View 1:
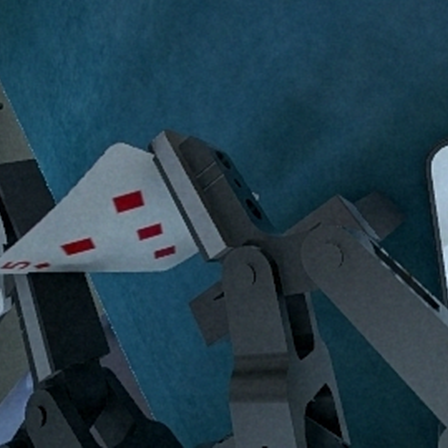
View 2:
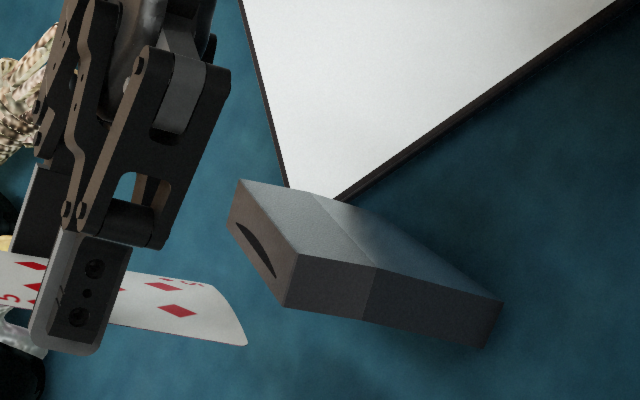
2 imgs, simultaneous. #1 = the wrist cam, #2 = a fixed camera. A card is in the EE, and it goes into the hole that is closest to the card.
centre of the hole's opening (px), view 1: (267, 265)
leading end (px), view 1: (212, 237)
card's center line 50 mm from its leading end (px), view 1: (136, 226)
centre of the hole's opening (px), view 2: (256, 244)
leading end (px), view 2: (230, 310)
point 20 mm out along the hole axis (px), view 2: (200, 234)
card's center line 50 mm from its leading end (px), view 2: (85, 287)
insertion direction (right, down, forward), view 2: [0.92, 0.18, 0.35]
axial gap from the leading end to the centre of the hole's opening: 7 mm
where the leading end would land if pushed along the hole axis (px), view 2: (249, 314)
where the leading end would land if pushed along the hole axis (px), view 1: (220, 238)

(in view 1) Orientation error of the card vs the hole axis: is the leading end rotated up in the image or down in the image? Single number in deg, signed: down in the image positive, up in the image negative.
0

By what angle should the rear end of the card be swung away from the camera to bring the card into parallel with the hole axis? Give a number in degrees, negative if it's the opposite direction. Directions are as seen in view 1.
0

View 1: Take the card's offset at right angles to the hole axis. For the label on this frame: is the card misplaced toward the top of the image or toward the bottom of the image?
Top

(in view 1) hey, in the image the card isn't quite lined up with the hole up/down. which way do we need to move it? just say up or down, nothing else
down

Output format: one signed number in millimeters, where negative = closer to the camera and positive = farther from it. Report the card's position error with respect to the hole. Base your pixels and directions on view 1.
23

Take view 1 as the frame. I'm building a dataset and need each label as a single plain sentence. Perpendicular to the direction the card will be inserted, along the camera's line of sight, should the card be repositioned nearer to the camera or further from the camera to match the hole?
It should be repositioned nearer to the camera.
